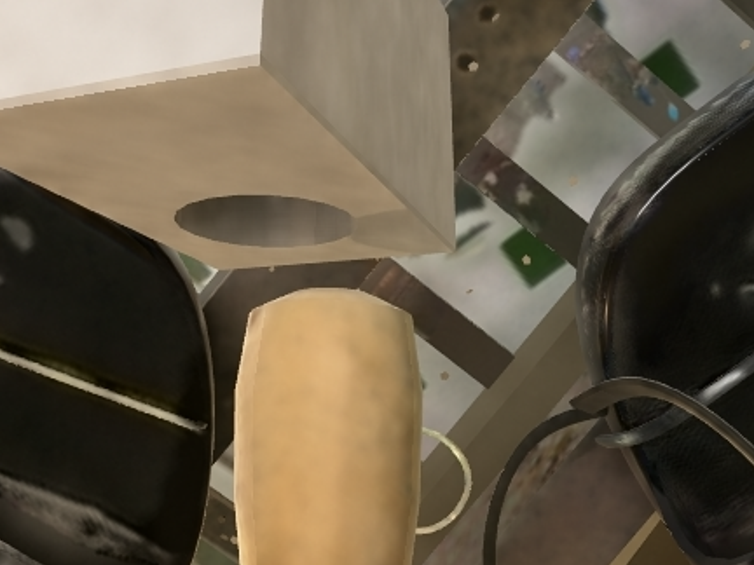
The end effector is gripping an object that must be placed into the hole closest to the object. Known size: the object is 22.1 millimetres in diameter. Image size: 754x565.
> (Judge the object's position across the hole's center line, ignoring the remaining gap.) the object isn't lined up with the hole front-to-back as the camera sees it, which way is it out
forward, toward the camera
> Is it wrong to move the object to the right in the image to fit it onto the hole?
Yes
